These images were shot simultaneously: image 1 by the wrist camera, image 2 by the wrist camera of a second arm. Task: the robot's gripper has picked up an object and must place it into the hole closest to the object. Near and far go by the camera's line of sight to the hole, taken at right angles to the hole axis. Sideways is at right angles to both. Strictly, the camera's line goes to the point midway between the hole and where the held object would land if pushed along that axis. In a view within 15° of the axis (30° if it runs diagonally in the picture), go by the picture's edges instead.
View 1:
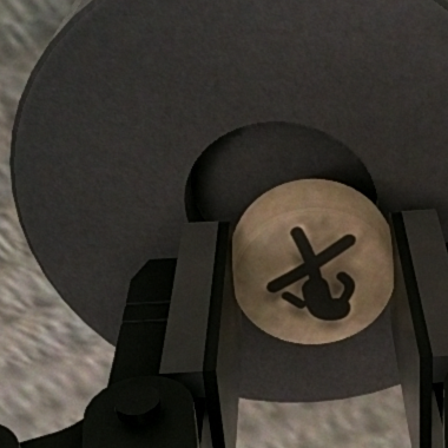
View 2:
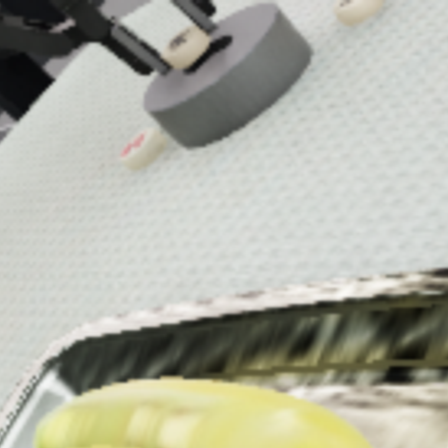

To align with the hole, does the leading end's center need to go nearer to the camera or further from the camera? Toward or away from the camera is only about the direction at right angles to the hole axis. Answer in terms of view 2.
Nearer
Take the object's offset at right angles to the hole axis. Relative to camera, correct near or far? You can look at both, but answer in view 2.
Near
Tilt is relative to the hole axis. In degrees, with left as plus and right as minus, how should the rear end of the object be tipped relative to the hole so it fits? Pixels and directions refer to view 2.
-5°
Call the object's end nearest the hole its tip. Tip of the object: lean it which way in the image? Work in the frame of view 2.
Left
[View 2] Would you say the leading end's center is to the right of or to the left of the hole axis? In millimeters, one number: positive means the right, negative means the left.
-5
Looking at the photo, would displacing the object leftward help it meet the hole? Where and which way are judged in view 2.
No
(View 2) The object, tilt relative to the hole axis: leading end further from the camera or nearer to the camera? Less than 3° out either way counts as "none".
none
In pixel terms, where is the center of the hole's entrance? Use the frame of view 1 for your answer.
(281, 207)
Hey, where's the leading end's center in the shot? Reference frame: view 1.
(312, 243)
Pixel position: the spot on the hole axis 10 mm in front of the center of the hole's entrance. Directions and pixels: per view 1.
(276, 244)
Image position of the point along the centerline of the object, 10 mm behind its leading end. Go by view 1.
(314, 279)
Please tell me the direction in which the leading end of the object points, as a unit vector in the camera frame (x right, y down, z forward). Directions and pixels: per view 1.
[-0.08, -0.52, 0.85]
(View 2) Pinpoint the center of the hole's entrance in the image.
(208, 54)
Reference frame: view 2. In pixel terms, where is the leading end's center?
(193, 53)
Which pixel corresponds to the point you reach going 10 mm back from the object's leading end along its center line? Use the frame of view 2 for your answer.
(179, 41)
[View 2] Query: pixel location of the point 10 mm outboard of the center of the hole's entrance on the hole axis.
(195, 41)
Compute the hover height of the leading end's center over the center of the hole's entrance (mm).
4
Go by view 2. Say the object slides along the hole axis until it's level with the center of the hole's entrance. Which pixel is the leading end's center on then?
(199, 59)
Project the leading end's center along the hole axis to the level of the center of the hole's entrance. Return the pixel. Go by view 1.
(313, 228)
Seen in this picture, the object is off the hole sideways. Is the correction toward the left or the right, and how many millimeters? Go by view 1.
Toward the left, 5 mm
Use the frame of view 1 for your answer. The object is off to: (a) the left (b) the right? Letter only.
b
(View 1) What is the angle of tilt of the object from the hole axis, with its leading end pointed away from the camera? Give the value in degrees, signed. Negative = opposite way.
3
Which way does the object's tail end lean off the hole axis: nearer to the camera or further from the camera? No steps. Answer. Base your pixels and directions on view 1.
Nearer
